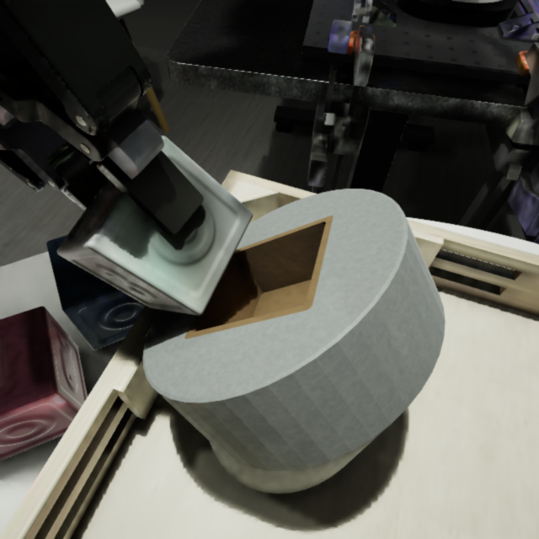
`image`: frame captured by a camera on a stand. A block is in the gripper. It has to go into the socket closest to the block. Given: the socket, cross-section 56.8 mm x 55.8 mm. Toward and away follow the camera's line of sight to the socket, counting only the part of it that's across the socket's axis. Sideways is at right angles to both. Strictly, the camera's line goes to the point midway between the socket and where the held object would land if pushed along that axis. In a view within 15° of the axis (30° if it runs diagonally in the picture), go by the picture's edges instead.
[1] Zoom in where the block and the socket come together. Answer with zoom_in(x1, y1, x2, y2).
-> zoom_in(120, 80, 440, 400)
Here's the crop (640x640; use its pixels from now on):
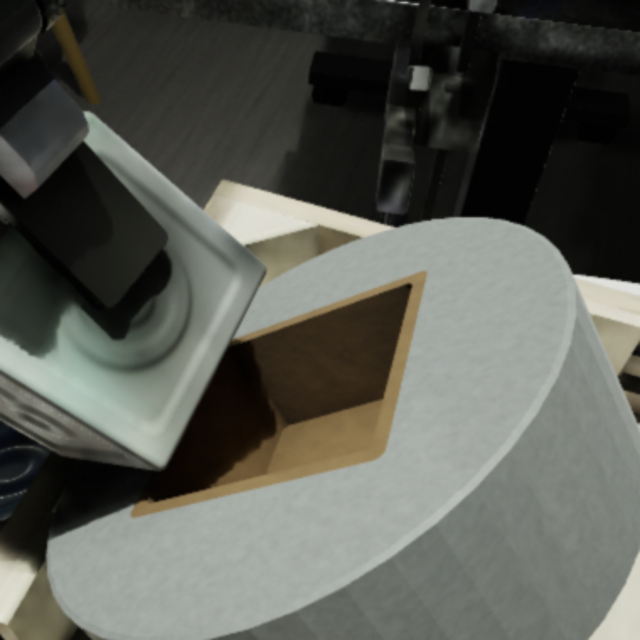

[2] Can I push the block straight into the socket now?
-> Not yet. Tilt the block's back end 15° to the right and 5° further from the camera, pivoting on its leading end. Twist it 24° anticlockwise, as seen from its back end. Move the block 20.2 mm to the right and 27.5 mm nearer to the camera. Then push it straight in.
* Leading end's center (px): (162, 368)
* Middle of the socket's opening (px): (284, 388)
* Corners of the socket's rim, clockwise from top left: (226, 347), (413, 281), (370, 448), (145, 504)
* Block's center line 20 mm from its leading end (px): (98, 323)
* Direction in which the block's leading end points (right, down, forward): [0.67, 0.53, 0.53]
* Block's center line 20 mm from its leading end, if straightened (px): (113, 305)
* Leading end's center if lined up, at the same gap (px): (259, 353)
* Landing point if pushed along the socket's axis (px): (186, 399)
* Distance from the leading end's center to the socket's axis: 34.2 mm
